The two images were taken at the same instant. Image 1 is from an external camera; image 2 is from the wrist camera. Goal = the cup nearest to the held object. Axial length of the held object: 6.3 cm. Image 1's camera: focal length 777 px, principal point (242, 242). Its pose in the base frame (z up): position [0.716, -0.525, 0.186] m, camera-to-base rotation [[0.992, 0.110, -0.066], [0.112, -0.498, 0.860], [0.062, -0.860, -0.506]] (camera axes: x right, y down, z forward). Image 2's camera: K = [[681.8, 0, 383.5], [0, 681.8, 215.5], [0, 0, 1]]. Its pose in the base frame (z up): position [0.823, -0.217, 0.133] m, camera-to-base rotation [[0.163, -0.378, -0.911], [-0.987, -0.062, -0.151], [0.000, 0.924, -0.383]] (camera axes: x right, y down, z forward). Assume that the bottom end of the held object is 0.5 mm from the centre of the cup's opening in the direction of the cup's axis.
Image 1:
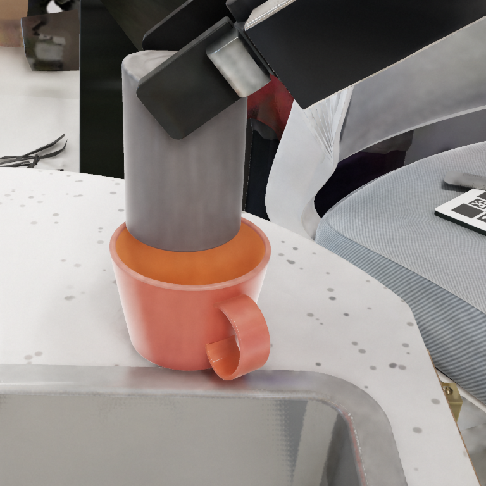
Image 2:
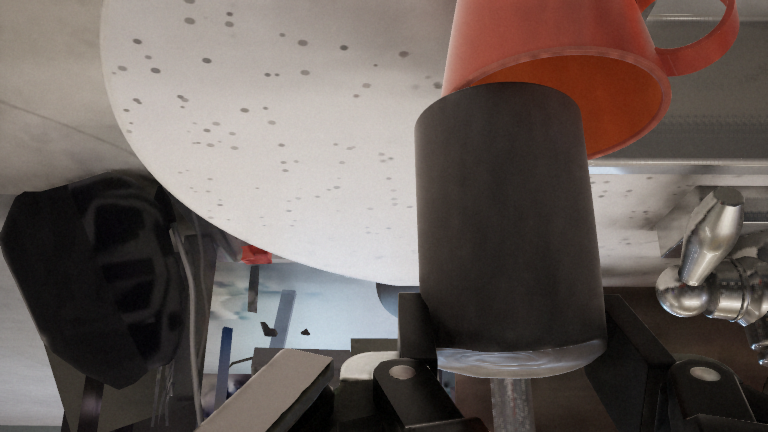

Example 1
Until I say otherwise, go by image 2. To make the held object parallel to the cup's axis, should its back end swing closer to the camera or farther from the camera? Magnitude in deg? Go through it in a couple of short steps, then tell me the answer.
Leading end at (496, 125)
50 mm back along its center line: (511, 312)
If it were straight, that would be at (509, 312)
The difference has a component of 0.6 px farther from the camera
At about 1.08 px/mm, that's 0.6 / 1.08 = 0.6 mm
Its back end leans asin(0.6 / 50) = 1° that way, so its leading end points closer to the camera
Answer: 1° closer
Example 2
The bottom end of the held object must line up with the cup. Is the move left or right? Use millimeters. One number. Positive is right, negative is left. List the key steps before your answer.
Leading end at (496, 125), cup at (551, 118)
Gap along the axis ≈ 0.5 mm
Pushed straight in, it lands at (496, 124)
Its miss has a component of 55.4 px left
Scale that way ≈ 3.93 px/mm
Offset = 55.4 / 3.93 = 14.1 mm
Answer: 14.1
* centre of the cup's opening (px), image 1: (191, 243)
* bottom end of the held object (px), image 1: (183, 223)
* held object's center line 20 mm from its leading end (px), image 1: (184, 175)
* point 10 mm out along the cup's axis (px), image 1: (191, 218)
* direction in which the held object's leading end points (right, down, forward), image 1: [-0.05, 0.85, 0.52]
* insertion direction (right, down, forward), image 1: [-0.06, 0.86, 0.51]
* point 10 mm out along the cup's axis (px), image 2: (554, 152)
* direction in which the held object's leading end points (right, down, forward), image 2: [-0.01, -0.93, 0.38]
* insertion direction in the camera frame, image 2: [0.00, -0.92, 0.38]
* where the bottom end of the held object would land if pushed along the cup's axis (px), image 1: (183, 224)
